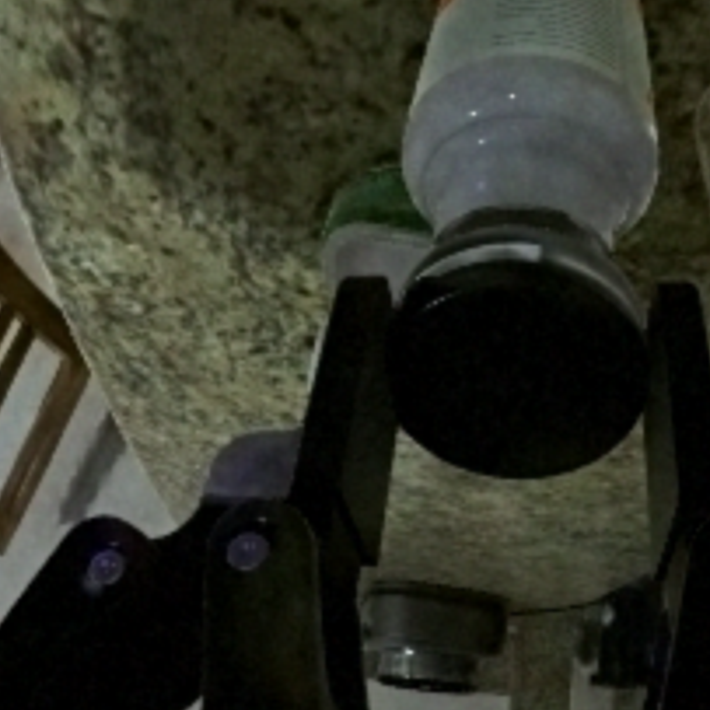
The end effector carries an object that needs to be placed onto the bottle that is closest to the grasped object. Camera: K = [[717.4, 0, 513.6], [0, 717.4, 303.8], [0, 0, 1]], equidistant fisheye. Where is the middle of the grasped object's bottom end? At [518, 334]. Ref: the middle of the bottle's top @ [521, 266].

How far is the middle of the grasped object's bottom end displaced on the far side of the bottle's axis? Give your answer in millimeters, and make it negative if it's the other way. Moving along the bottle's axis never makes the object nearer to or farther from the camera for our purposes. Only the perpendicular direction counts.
-0.4

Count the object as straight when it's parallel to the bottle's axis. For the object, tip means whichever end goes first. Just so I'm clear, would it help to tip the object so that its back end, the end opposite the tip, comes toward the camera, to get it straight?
No

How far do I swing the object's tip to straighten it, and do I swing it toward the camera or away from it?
20.5°, toward the camera

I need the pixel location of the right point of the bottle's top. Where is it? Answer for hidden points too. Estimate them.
[613, 274]

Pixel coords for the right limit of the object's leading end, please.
[641, 344]

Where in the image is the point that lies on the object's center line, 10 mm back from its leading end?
[514, 374]

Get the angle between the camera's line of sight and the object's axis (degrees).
36.8 degrees

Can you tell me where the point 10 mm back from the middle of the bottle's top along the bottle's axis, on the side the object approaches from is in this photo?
[517, 314]

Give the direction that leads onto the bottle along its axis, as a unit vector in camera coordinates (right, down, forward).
[0.07, -0.82, 0.57]

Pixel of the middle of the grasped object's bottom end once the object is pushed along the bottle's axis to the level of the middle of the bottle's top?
[523, 265]

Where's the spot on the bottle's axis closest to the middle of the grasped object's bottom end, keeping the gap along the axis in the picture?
[516, 335]

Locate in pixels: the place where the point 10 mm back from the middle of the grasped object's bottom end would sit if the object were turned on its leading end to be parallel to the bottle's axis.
[514, 389]
